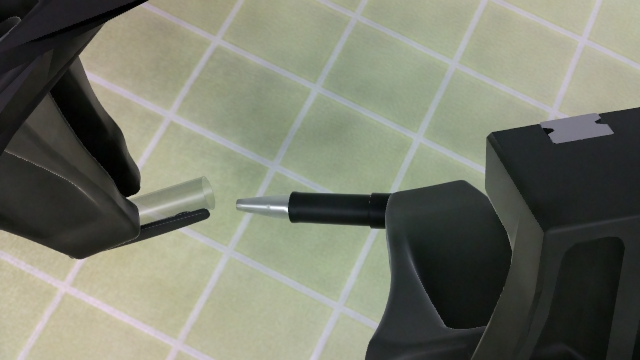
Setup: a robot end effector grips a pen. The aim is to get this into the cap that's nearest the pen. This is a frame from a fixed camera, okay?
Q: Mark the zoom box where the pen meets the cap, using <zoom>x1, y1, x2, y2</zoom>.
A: <zoom>170, 110, 370, 310</zoom>
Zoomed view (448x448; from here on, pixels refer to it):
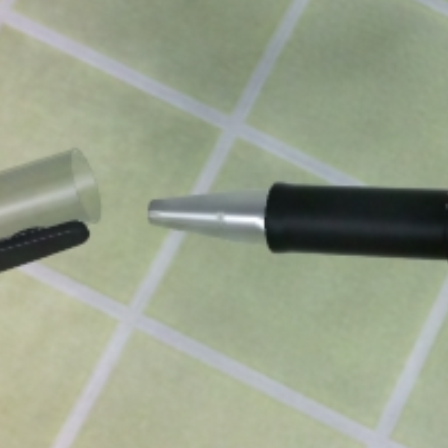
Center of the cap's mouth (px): [86, 185]
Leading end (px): [151, 212]
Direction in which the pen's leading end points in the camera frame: [-0.97, -0.03, 0.23]
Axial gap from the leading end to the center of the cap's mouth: 7.6 mm
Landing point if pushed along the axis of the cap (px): [92, 229]

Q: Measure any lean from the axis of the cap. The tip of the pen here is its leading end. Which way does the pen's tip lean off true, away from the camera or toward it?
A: Away

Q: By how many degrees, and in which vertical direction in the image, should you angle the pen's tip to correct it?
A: 18° down

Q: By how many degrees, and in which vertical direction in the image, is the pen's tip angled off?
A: 18° up

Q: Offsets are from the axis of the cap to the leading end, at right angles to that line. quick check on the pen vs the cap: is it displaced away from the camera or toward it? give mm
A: toward the camera, 3.1 mm

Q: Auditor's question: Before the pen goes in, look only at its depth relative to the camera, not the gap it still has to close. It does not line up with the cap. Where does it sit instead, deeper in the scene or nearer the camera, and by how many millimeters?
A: Nearer the camera, 3.1 mm
